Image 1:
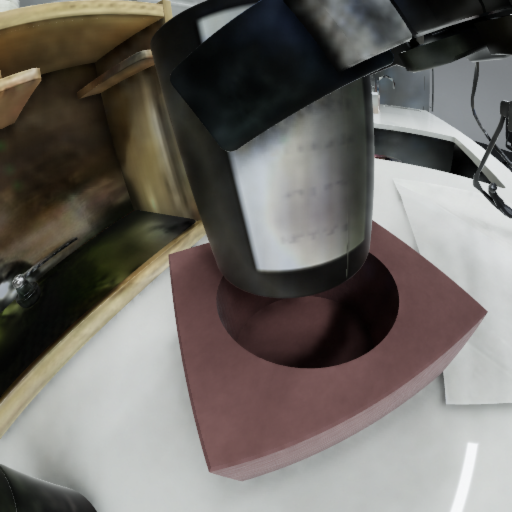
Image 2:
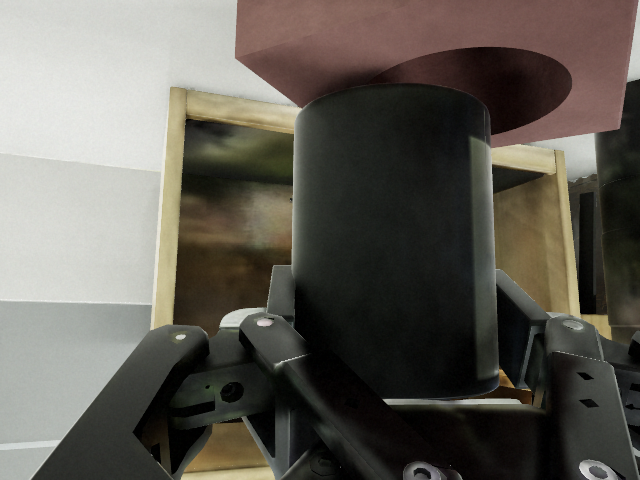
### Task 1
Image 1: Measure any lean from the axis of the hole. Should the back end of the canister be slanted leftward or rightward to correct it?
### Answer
It should be slanted rightward.
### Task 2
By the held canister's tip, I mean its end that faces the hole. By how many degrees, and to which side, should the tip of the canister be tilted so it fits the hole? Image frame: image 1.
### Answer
4° to the left
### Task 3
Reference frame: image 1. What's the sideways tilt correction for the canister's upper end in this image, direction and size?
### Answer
Right, 4°
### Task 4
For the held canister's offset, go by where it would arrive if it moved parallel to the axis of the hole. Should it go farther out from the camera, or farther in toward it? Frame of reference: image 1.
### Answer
Farther in toward the camera, 20.9 mm.
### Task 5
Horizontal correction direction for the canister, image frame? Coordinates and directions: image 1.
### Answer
right
